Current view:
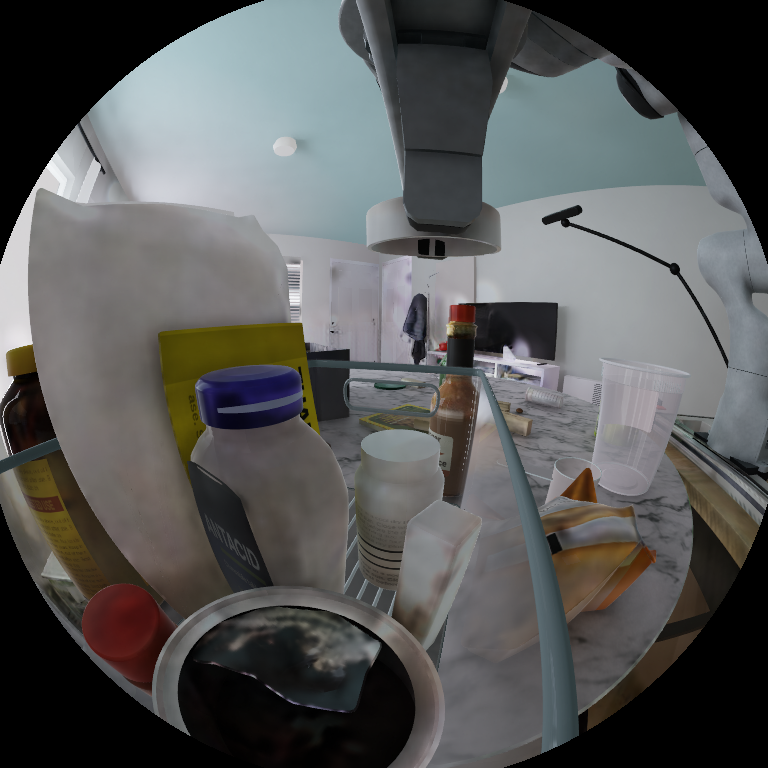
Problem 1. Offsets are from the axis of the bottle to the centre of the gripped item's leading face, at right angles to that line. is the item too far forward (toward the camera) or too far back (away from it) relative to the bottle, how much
too far forward, 34 mm

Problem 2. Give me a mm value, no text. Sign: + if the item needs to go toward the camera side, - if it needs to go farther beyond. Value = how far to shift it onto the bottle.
-34

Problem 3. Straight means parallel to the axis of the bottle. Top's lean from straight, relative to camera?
8° toward the camera.

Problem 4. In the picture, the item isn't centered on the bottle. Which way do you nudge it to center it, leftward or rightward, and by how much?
Leftward, 12 mm

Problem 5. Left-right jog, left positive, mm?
12 mm
